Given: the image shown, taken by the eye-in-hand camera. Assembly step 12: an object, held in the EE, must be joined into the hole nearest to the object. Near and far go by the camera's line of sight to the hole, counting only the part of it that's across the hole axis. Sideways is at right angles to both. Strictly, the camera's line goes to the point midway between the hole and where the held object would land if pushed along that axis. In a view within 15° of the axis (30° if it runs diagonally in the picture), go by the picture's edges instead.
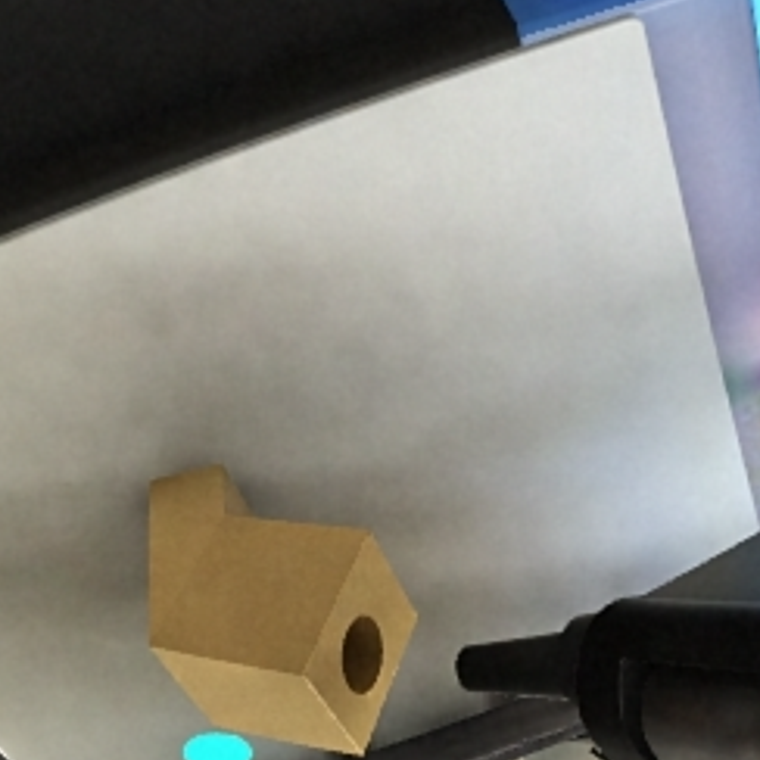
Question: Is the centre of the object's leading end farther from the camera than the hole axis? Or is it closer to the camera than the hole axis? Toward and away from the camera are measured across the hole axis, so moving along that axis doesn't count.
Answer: closer

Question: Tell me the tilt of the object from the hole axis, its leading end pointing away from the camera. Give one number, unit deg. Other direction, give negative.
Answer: 16

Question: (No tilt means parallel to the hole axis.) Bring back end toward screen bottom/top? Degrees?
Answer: Toward screen bottom, 6°

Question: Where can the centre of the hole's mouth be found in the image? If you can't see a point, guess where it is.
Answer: (362, 654)

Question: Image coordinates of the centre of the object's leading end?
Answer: (471, 668)

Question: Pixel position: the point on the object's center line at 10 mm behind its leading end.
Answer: (508, 667)

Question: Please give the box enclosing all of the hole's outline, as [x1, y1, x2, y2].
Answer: [341, 615, 382, 694]

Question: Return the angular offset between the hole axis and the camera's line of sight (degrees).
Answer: 60

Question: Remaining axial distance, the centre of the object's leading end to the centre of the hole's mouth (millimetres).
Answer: 28.7 mm

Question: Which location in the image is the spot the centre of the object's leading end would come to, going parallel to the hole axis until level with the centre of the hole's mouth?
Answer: (353, 654)

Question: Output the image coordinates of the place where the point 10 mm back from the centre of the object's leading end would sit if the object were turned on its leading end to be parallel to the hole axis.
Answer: (515, 673)
